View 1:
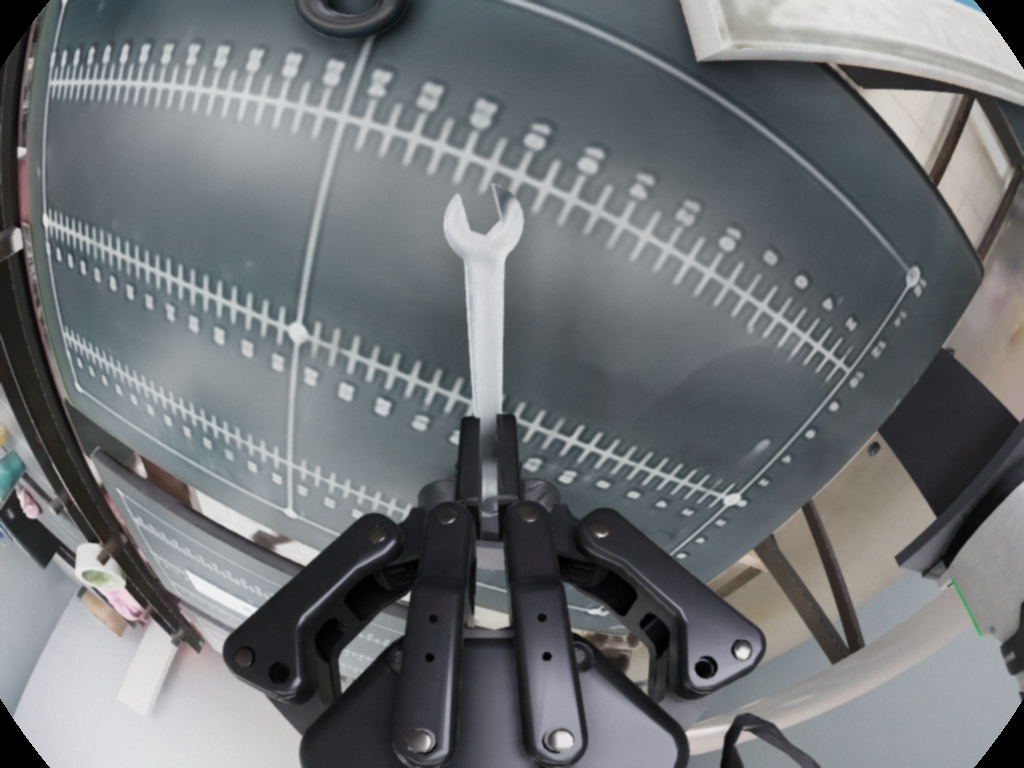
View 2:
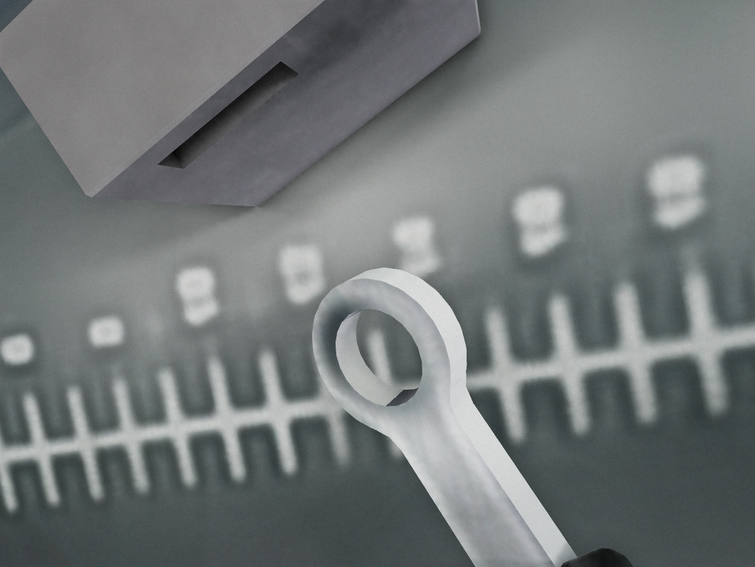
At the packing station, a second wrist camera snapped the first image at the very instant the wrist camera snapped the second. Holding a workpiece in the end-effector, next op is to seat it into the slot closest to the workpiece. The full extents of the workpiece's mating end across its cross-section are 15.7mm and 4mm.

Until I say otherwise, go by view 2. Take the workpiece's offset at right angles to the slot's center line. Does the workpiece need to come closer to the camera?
No.
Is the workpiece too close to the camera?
Yes.
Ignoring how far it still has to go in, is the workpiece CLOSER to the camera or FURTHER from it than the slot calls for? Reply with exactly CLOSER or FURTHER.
CLOSER
